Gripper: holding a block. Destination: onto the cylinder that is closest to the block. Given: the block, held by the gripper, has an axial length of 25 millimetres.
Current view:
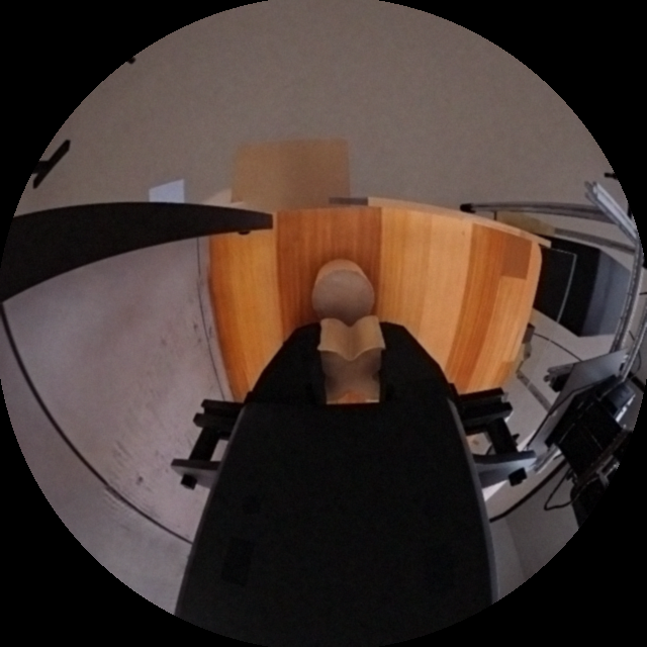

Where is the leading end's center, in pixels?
(350, 341)
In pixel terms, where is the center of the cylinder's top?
(343, 299)
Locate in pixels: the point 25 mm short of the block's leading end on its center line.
(350, 377)
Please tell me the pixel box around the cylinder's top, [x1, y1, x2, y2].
[312, 268, 374, 327]
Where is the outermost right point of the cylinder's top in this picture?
(374, 295)
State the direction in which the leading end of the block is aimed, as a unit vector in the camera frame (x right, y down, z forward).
[0.09, -0.44, 0.89]
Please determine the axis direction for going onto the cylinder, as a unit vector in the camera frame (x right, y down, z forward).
[0.04, -0.41, 0.91]
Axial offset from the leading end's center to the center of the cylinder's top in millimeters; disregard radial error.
10.2 mm
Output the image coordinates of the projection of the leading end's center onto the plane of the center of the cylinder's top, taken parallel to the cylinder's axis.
(348, 331)
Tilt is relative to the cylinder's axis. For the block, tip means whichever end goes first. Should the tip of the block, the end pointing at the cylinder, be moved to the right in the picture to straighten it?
No
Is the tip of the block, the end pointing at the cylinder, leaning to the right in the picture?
Yes
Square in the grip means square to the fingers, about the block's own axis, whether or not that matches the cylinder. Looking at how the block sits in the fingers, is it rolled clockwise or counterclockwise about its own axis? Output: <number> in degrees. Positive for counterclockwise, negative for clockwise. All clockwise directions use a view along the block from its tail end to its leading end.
0
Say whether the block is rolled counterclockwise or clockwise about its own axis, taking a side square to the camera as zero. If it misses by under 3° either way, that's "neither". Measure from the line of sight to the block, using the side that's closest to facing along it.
neither
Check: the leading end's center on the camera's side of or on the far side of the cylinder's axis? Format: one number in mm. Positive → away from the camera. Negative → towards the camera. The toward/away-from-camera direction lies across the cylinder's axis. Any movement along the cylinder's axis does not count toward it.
16.5
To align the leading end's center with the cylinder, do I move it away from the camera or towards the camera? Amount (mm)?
Towards, 16.5 mm
